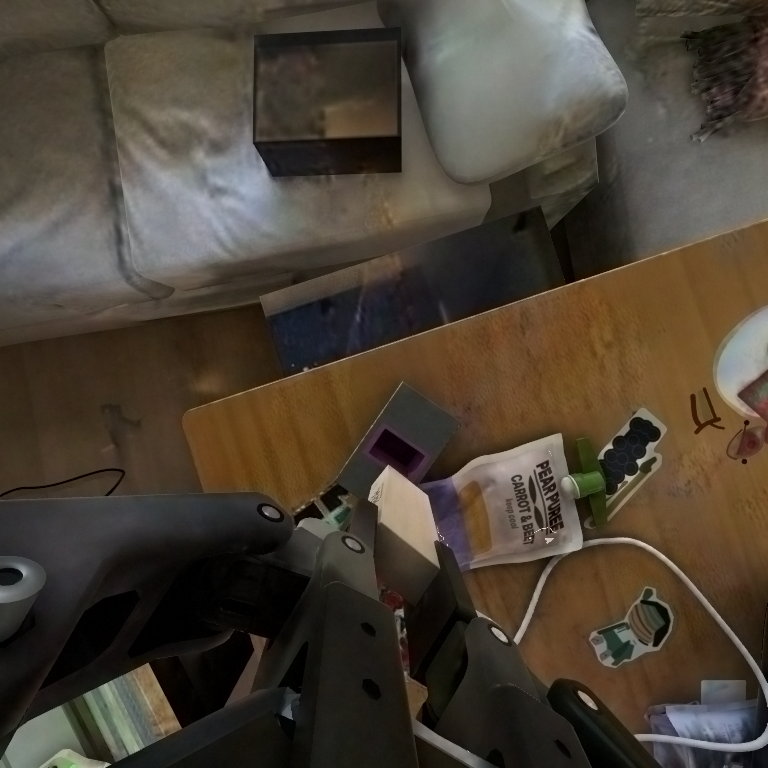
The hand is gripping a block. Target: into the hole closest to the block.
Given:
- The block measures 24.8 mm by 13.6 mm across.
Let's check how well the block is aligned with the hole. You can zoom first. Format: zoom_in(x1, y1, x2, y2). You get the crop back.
zoom_in(290, 390, 480, 580)
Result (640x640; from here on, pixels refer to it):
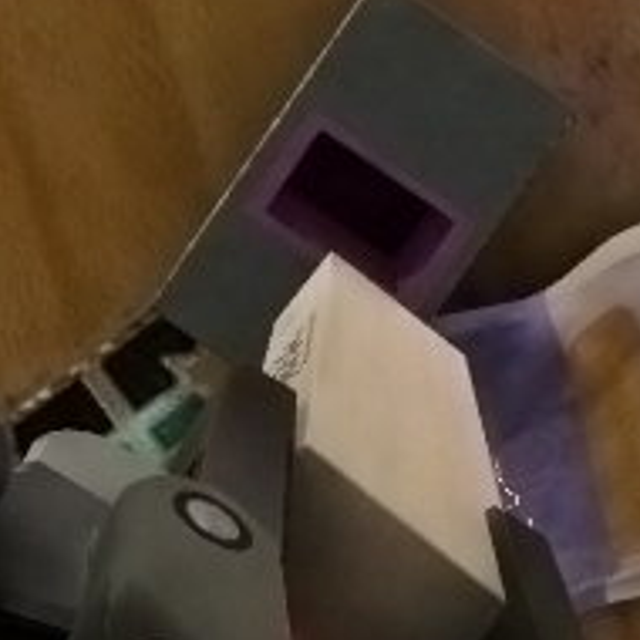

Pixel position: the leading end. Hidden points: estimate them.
[369, 339]

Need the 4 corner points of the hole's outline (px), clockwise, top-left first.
[320, 128], [455, 222], [398, 304], [263, 211]

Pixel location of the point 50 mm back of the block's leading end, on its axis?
[369, 478]

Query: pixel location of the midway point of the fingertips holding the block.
[342, 537]

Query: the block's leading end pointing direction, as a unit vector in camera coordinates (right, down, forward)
[0.04, -0.01, 1.00]

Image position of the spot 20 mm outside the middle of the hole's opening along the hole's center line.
[359, 240]

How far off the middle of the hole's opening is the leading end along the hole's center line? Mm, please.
Hard to tell from nearly end-on: roughly 37 to 61 mm. A look from the side would settle it.

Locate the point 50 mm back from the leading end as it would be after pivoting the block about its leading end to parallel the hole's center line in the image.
[373, 475]

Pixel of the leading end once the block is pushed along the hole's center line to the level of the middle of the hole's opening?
[367, 274]

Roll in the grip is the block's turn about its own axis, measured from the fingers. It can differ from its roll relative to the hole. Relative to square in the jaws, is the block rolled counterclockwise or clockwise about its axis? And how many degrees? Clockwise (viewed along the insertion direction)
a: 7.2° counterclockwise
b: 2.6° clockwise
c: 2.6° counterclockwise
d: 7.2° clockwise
d

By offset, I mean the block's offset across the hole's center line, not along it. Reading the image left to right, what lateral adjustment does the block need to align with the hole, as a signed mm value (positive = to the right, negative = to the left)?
-1.5 mm

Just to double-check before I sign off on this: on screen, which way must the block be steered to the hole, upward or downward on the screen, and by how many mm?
Upward, 10.2 mm

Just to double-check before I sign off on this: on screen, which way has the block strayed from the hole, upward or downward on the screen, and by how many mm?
Downward, 10.2 mm

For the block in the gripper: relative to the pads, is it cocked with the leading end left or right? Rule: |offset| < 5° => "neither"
neither
